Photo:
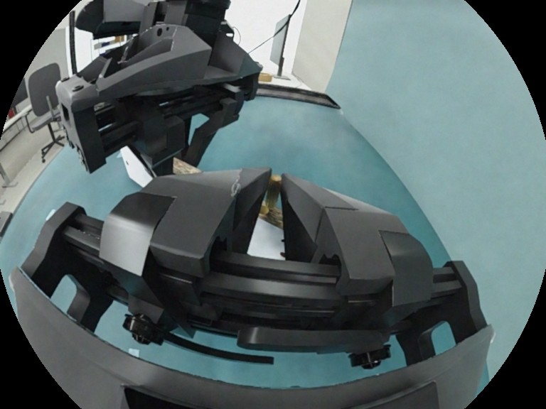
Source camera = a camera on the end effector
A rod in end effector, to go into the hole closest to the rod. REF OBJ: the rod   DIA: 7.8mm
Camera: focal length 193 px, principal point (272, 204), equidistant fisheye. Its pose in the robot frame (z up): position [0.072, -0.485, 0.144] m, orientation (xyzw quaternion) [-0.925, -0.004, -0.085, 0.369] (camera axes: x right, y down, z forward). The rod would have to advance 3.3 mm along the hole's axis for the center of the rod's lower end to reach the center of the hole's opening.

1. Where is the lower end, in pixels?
(270, 206)

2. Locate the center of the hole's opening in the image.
(262, 209)

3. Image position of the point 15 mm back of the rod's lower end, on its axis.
(273, 189)

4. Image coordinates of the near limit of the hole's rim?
(261, 214)

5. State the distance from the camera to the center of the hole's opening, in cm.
13.0 cm

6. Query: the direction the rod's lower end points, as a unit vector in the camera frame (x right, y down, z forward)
[-0.15, 0.68, 0.72]

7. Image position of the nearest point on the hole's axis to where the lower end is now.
(263, 206)

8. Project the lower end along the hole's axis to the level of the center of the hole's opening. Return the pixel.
(269, 209)

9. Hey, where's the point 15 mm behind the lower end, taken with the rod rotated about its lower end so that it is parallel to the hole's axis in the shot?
(274, 189)

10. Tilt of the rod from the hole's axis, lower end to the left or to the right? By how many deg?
1° right

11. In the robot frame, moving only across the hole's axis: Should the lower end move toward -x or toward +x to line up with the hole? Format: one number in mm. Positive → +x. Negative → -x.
-4.8

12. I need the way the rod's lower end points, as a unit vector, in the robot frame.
[0.01, 0.01, -1.00]

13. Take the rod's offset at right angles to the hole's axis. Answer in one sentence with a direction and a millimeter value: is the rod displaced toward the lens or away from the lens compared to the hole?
It is displaced 1.6 mm away from the lens.

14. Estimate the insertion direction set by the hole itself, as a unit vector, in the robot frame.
[0.00, 0.00, -1.00]

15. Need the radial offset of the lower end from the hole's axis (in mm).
4.8
